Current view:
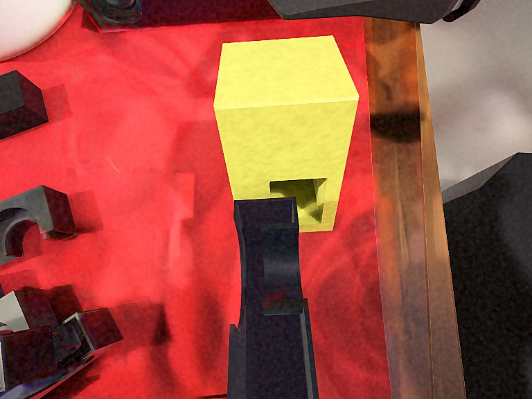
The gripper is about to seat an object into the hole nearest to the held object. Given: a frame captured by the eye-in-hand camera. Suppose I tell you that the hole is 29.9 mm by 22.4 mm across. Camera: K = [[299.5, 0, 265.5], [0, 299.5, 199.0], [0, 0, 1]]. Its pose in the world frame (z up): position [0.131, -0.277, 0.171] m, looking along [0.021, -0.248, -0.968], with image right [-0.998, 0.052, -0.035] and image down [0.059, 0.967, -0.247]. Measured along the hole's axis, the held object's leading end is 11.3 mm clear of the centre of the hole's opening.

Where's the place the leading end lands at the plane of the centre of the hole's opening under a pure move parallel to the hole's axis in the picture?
(266, 198)
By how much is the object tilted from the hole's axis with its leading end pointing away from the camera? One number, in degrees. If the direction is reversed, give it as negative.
-4.4
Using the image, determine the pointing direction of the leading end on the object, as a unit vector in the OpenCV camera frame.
[-0.03, -0.81, 0.59]
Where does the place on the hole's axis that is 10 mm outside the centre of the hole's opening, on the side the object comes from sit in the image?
(299, 223)
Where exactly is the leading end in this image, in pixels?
(267, 220)
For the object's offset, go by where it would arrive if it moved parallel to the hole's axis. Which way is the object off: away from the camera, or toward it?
toward
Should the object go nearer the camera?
No
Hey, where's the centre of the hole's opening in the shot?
(297, 204)
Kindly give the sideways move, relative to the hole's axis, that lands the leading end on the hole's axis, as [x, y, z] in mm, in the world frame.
[-12.9, 2.3, -4.7]
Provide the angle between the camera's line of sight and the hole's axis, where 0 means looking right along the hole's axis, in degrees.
50.9°
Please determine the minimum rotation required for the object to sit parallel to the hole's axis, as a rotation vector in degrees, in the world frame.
[4, 0, 0]
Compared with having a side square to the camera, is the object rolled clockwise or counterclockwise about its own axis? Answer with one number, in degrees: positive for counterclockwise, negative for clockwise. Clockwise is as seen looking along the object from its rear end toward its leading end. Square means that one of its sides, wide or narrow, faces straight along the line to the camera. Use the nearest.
1.7
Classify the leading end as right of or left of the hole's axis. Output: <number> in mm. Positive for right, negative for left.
-13
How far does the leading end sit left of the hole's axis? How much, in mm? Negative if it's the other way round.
13
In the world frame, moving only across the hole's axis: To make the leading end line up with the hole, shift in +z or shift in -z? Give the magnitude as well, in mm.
-z, 5 mm
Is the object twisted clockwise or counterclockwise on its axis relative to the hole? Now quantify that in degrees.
counterclockwise, 0.2°
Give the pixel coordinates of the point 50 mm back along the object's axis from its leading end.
(273, 369)
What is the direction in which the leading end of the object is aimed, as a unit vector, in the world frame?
[0.00, -0.93, -0.37]
